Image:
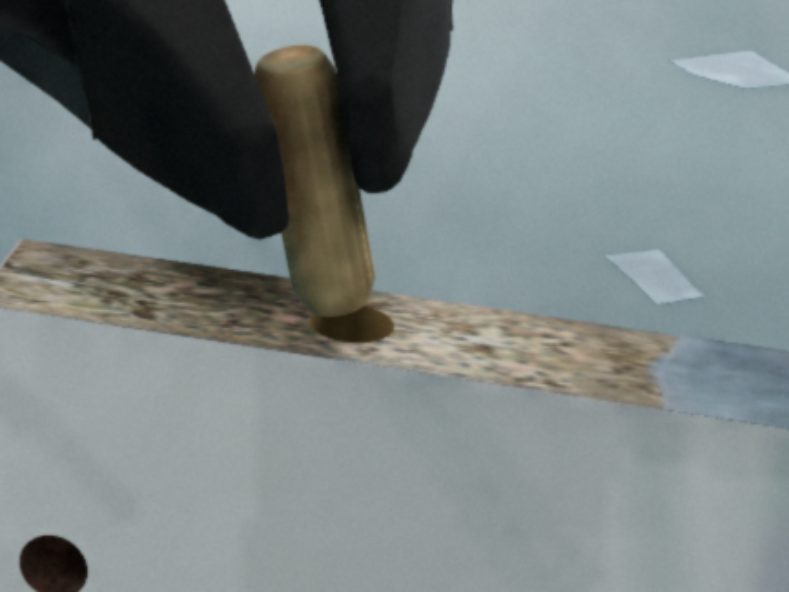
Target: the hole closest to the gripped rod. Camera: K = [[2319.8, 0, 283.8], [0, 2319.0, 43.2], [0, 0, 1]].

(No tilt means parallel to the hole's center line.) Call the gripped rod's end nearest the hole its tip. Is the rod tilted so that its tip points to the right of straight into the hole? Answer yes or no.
yes

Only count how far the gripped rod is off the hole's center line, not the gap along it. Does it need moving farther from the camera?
Yes.

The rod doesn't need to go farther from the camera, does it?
Yes, it does.

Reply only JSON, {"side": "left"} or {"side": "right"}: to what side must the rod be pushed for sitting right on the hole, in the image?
{"side": "right"}

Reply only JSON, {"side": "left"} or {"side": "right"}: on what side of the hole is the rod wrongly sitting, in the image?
{"side": "left"}

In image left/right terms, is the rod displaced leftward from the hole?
Yes

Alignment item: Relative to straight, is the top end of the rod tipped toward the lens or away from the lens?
The top end is tipped 3° toward the lens.

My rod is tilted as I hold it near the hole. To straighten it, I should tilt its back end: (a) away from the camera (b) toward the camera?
a
